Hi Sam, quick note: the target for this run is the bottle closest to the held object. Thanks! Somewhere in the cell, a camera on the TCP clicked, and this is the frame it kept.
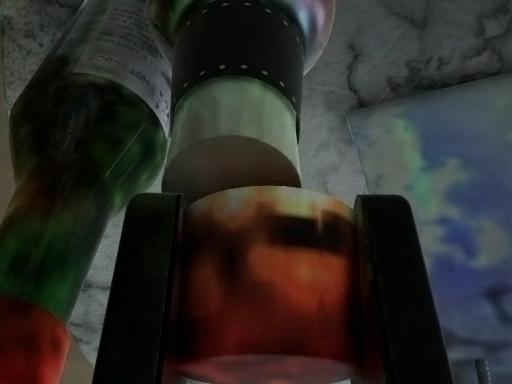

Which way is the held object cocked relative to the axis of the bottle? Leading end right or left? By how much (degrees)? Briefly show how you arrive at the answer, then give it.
Leading end at [268, 227]
10 mm back along its center line: [268, 297]
If it were straight, that would be at [270, 280]
The difference has a component of 0.7 px left
At about 7.81 px/mm, that's 0.7 / 7.81 = 0.1 mm
Its tail end leans asin(0.1 / 10) = 1° that way, so its leading end points right
So: right, 1 deg

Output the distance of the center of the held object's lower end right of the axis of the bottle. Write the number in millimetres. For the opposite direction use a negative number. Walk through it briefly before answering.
Leading end at [268, 227], bottle at [231, 194]
Gap along the axis ≈ 7.9 mm
Pushed straight on, it lands at [267, 192]
Its miss has a component of 35.9 px right
Scale that way ≈ 6.65 px/mm
Offset = 35.9 / 6.65 = 5.4 mm
So: 5.4

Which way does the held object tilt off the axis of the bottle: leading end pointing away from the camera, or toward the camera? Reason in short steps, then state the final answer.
Leading end at [268, 227]
10 mm back along its center line: [268, 297]
If it were straight, that would be at [270, 280]
The difference has a component of 21.7 px away from the camera
At about 5.33 px/mm, that's 21.7 / 5.33 = 4.1 mm
Its tail end leans asin(4.1 / 10) = 24° that way, so its leading end points toward the camera
So: toward
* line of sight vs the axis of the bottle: 38 deg
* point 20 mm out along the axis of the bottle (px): [226, 295]
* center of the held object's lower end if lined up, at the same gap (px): [230, 229]
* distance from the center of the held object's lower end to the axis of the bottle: 5.4 mm
